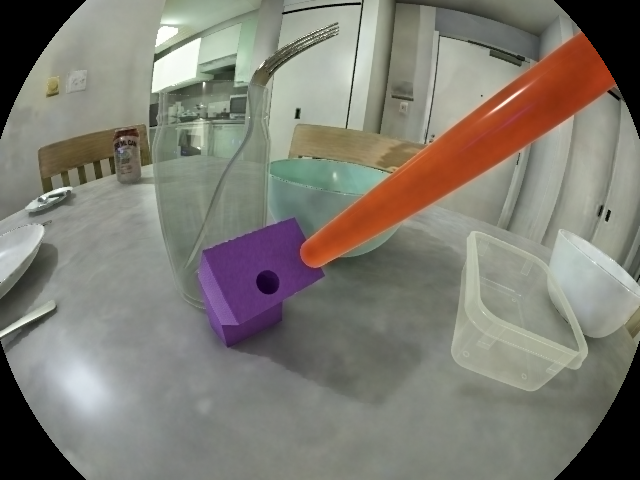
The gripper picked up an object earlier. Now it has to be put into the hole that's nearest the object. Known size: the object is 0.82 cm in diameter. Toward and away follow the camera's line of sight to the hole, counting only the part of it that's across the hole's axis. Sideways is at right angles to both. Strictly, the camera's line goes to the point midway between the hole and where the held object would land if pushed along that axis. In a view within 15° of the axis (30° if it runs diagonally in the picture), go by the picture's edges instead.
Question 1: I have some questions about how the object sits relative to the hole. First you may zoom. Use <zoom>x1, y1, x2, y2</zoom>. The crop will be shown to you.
<zoom>230, 170, 400, 340</zoom>
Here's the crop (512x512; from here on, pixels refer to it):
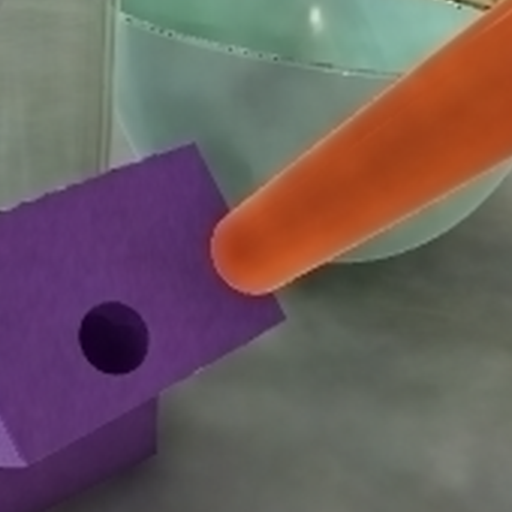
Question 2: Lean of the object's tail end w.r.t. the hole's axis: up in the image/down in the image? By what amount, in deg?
2° up
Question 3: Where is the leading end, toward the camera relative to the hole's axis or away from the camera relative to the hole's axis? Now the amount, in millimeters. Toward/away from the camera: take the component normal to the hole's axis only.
6 mm away
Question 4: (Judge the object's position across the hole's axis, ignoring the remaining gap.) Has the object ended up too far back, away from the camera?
Yes
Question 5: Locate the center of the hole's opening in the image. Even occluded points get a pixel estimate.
(114, 338)
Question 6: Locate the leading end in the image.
(249, 253)
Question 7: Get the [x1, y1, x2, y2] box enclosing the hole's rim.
[79, 301, 149, 375]
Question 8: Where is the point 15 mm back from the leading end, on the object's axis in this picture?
(340, 193)
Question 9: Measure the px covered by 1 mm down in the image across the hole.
8.3
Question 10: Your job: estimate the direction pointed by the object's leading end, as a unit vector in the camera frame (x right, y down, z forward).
[-0.50, 0.36, 0.79]
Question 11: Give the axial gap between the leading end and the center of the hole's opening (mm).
25
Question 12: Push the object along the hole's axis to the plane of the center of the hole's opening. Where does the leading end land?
(153, 309)
